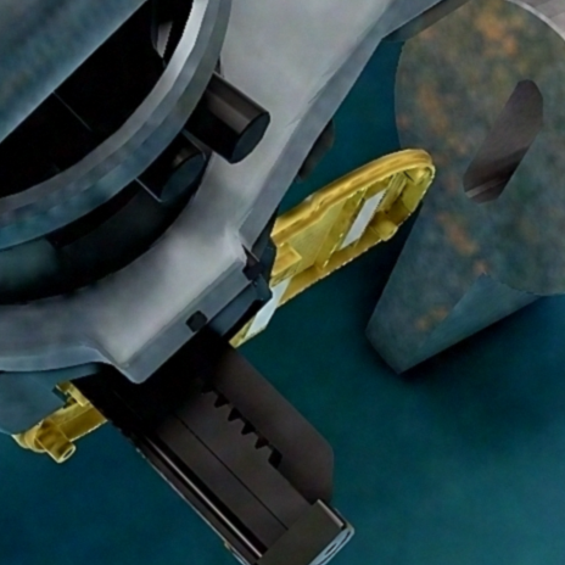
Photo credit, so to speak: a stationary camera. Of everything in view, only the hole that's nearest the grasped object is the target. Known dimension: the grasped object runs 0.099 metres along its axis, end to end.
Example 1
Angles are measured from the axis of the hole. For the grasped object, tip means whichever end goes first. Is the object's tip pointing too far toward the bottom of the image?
No

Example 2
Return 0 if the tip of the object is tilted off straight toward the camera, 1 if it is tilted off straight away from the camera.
1

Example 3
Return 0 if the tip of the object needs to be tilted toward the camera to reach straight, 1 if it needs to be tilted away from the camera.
0

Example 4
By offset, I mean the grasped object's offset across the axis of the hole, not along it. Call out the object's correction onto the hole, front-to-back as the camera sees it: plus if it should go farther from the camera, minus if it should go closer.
-9.7 mm

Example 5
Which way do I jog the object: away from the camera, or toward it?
toward

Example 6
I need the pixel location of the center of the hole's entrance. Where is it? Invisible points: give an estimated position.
[504, 146]

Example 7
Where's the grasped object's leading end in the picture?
[418, 181]

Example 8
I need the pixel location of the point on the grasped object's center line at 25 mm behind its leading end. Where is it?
[331, 236]

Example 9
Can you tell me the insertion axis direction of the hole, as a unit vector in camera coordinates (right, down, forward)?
[0.70, -0.34, 0.63]

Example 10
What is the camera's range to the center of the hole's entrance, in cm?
41.3 cm

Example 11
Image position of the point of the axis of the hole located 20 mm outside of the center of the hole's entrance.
[431, 181]

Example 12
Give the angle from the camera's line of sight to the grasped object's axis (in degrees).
49

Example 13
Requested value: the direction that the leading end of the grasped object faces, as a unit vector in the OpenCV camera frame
[0.63, -0.42, 0.66]

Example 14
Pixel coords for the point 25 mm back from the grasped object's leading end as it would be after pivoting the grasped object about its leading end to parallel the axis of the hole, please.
[322, 225]

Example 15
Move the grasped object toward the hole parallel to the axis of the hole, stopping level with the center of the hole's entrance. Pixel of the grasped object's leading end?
[472, 155]

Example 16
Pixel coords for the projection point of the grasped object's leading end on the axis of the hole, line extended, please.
[450, 172]
